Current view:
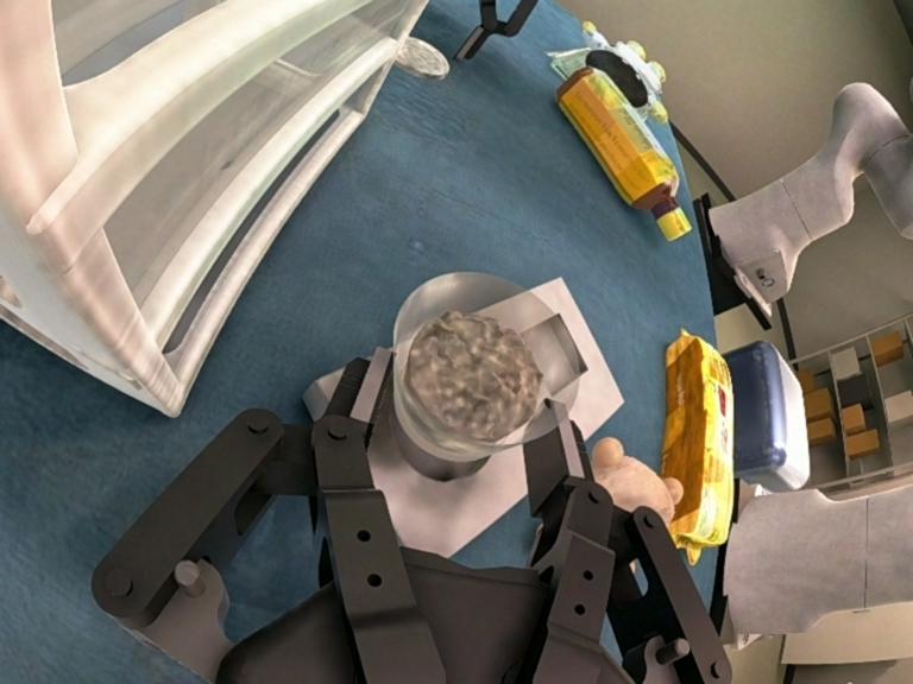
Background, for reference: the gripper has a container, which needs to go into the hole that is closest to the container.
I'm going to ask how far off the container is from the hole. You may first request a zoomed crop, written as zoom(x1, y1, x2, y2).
zoom(290, 250, 570, 530)
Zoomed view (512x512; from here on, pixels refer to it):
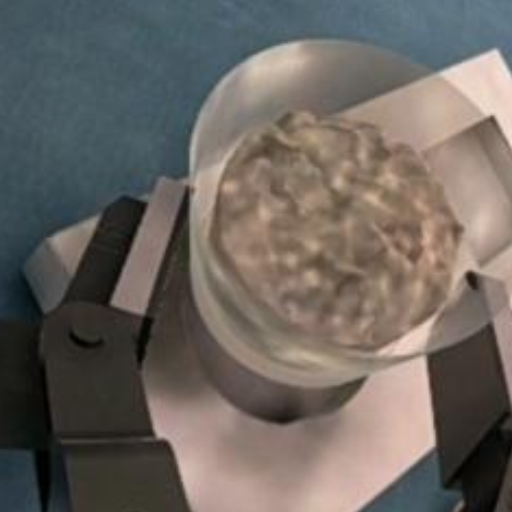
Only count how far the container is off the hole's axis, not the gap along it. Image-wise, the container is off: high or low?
High
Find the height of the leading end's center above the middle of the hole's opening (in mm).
13 mm
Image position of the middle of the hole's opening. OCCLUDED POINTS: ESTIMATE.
(288, 310)
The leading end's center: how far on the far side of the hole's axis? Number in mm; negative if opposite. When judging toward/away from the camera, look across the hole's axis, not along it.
-2
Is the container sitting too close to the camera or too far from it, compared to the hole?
Too close
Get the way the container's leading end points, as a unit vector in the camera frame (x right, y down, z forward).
[-0.28, 0.52, 0.80]
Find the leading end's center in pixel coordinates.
(303, 278)
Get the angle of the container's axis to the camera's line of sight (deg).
29°
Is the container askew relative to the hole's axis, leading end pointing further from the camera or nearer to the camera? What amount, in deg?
further, 8°
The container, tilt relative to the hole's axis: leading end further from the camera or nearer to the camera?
further
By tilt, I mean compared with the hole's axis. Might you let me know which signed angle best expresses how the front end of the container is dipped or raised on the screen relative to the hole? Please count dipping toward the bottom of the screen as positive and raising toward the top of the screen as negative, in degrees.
+15°
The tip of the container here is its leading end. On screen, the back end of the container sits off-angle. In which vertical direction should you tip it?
Down
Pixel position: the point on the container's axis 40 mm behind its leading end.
(371, 179)
